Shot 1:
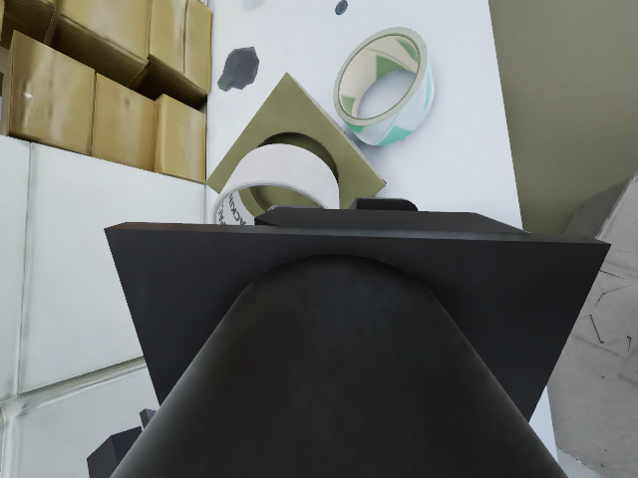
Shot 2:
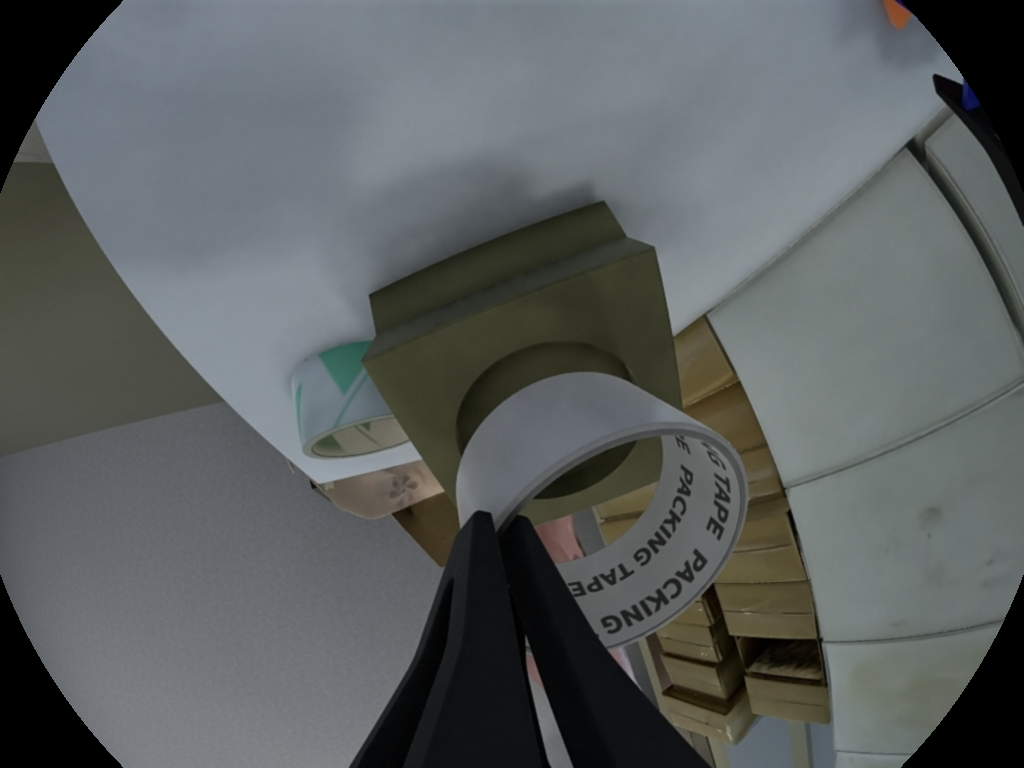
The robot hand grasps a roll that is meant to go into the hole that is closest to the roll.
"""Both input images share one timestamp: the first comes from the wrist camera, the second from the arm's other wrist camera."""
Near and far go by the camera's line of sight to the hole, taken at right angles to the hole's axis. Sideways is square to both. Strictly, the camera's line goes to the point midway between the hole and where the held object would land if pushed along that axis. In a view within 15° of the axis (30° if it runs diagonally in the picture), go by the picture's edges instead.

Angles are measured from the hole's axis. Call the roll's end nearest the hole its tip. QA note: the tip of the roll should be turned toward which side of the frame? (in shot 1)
Right
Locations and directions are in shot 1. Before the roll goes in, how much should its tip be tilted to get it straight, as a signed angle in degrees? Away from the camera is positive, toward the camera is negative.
+12.5°
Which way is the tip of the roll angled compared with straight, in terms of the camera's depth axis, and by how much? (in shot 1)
Toward the camera, 12.5°
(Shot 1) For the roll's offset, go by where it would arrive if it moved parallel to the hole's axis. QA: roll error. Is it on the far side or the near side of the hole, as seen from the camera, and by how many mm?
Far side, 0.7 mm
